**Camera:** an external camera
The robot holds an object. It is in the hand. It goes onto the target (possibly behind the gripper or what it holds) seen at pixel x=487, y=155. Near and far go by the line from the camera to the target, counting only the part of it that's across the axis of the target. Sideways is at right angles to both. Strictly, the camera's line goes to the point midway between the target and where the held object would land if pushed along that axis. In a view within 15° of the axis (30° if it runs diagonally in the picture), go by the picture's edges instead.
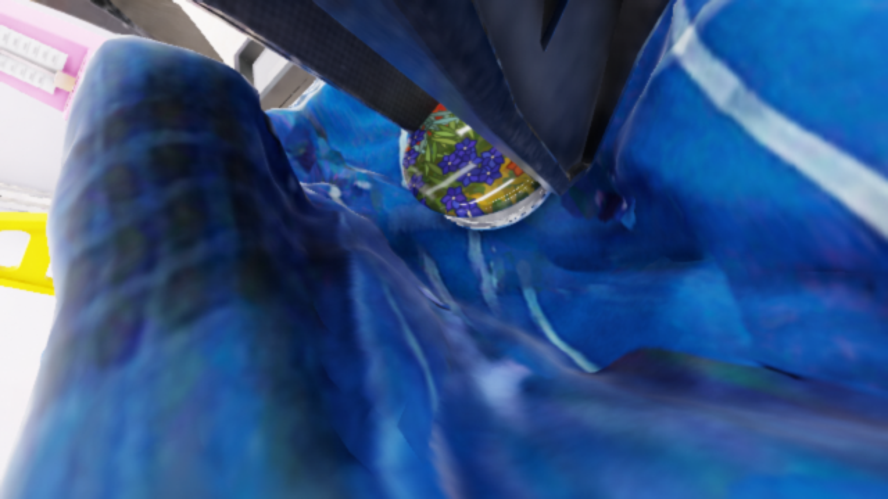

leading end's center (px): (479, 145)
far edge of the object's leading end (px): (441, 107)
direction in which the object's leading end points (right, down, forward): [0.37, 0.40, 0.84]
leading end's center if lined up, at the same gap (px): (477, 145)
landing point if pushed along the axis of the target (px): (489, 156)

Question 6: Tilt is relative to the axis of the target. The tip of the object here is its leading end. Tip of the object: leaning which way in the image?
Left

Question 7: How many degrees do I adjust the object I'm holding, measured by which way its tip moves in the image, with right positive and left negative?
14°

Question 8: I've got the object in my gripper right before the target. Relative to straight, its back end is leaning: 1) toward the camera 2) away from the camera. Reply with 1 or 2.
2

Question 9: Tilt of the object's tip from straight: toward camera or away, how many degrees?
Toward, 5°

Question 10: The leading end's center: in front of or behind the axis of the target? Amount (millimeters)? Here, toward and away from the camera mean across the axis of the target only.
in front, 0.6 mm
